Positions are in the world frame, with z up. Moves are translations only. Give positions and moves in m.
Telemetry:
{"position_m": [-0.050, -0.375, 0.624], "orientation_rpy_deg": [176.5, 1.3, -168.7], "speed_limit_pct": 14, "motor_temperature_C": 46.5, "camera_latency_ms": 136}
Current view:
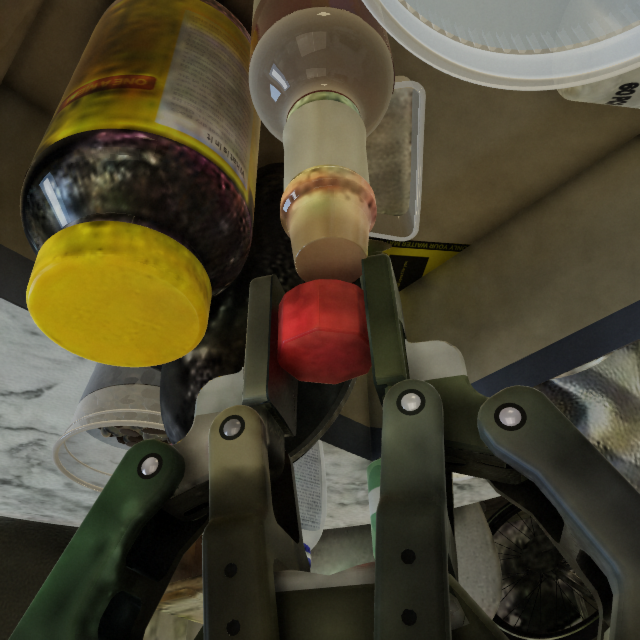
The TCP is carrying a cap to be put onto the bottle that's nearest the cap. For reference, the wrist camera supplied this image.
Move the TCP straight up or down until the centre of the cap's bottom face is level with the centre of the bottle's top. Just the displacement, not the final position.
[0.000, 0.000, -0.007]

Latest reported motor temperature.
46.5 C
